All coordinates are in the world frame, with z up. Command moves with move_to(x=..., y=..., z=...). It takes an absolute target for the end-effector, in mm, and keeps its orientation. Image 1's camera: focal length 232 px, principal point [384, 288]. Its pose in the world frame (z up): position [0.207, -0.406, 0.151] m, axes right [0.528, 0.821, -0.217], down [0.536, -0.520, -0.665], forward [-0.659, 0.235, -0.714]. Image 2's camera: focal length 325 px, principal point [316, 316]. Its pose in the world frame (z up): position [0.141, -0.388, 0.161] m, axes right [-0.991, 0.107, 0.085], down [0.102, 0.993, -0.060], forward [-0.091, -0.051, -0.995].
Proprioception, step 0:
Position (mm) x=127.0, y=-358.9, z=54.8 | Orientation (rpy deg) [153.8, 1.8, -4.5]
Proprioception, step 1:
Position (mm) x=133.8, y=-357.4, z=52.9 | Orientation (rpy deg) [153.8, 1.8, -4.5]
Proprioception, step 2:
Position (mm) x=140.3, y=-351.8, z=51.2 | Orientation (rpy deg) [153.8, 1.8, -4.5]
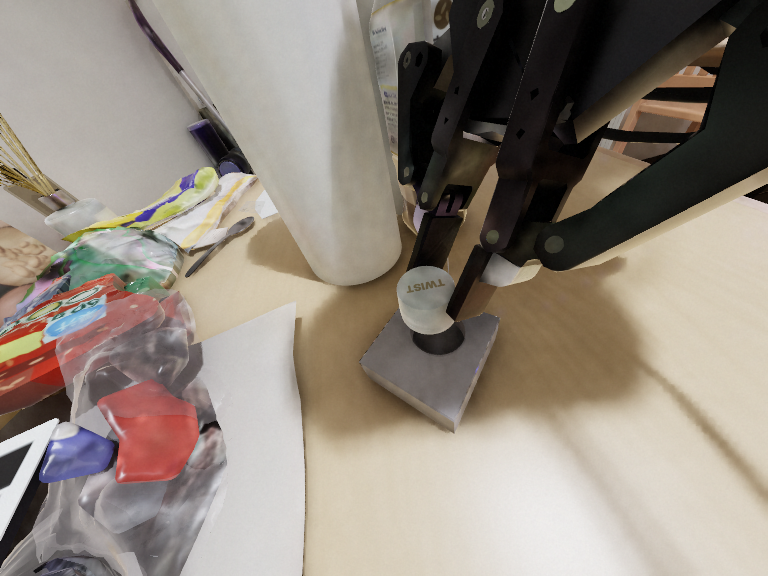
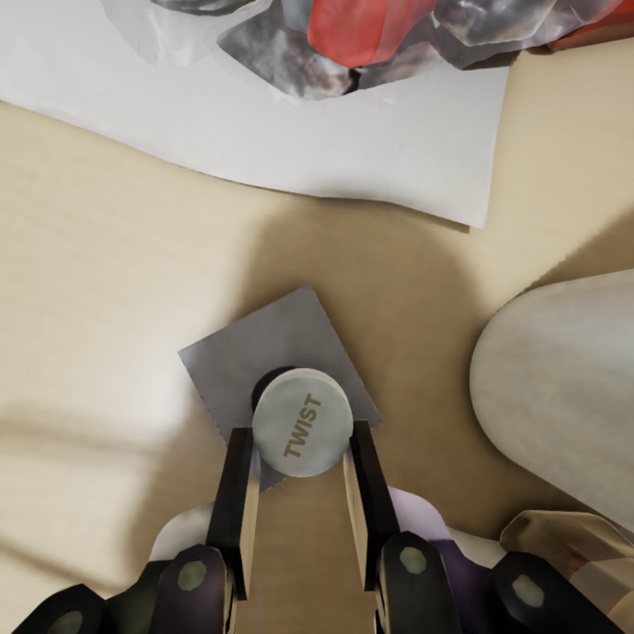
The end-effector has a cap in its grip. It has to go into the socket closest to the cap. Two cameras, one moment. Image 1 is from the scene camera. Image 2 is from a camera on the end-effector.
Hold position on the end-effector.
move_to(x=140.3, y=-351.8, z=51.2)
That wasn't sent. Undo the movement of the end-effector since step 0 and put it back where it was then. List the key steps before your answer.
Now at x=140.3, y=-351.8, z=51.2
Move by x=-13.3, y=-7.1, z=3.6
x: 140.3 - 13.3 = 127.0
y: -351.8 - 7.1 = -358.9
z: 51.2 + 3.6 = 54.8
Final answer: move_to(x=127.0, y=-358.9, z=54.8)
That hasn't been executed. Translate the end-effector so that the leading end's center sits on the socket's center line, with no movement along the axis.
move_to(x=145.3, y=-351.1, z=51.2)
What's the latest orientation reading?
[153.8, 1.8, -4.5]
